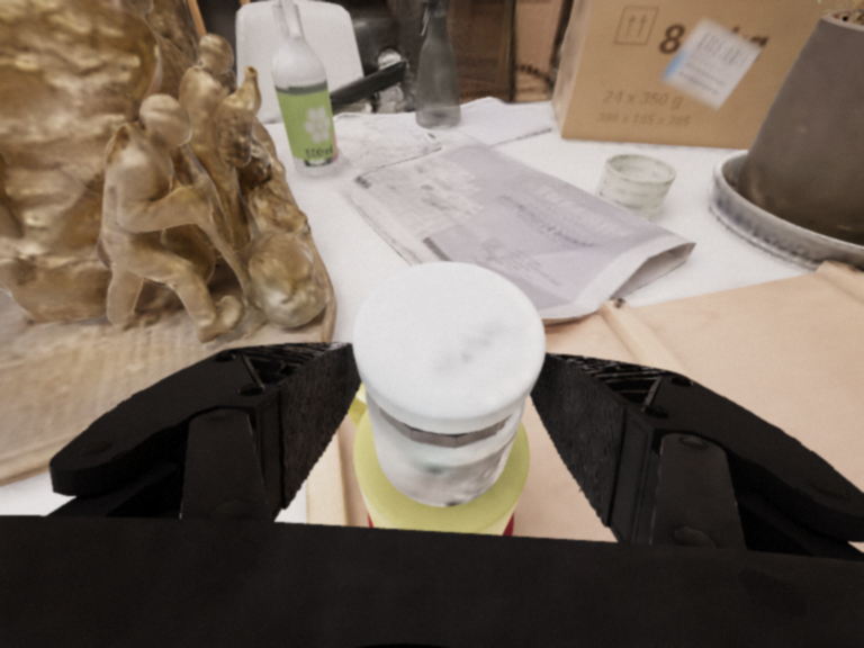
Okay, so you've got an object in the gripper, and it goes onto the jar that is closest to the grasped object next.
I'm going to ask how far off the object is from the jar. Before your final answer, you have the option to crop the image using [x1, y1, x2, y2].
[260, 170, 580, 490]
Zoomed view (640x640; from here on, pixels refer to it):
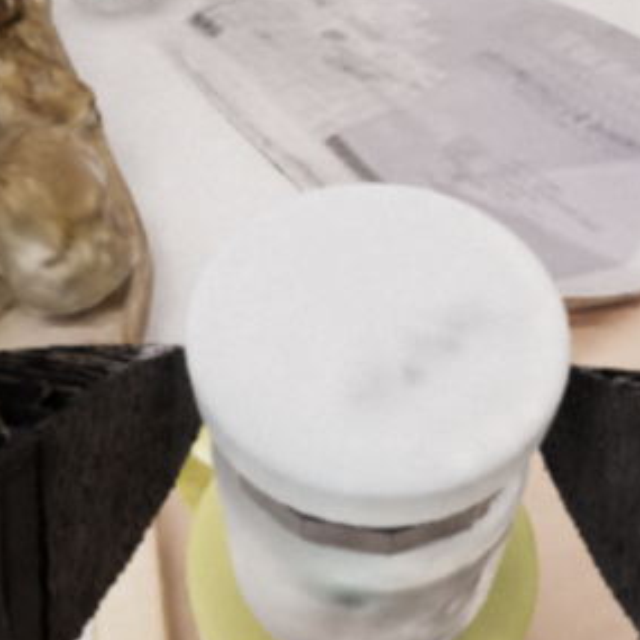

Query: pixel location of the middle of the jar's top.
(373, 392)

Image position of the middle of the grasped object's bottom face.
(374, 352)

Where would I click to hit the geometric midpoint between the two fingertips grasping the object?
(370, 375)

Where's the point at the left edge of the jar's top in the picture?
(221, 380)

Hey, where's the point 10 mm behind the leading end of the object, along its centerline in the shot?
(378, 315)

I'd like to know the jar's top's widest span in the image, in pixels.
307

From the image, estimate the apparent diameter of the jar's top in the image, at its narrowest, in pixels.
245

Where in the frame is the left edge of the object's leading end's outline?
(195, 338)

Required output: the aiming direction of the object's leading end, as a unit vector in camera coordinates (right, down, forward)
[-0.02, 0.61, 0.79]

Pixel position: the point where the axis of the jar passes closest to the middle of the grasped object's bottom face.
(375, 356)

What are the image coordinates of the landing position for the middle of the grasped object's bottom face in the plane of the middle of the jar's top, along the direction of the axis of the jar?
(372, 388)

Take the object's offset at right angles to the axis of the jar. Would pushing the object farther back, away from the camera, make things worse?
Yes

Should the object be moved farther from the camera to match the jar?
No

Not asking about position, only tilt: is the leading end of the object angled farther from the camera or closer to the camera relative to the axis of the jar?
Farther

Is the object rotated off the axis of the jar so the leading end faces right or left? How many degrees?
1 deg left
